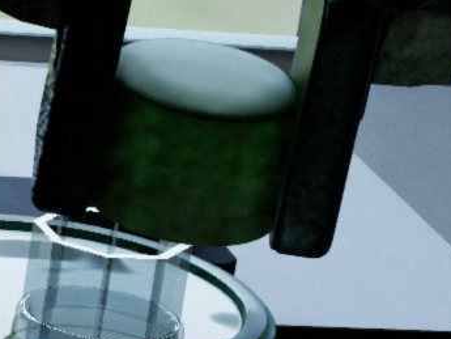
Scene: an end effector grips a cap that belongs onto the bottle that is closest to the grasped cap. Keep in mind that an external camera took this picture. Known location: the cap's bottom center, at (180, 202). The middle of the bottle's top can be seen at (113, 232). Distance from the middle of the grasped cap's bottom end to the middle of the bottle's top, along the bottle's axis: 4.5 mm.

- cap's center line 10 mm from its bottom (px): (194, 132)
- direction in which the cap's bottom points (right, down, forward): [-0.15, 0.88, 0.45]
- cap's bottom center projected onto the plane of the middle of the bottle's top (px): (175, 234)
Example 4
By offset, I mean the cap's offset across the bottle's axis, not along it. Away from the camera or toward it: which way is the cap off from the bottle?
away
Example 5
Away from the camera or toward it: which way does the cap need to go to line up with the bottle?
toward
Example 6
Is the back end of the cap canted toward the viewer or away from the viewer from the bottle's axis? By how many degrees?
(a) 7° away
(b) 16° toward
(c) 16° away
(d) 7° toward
d
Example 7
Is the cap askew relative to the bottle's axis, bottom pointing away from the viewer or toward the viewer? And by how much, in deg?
7° away
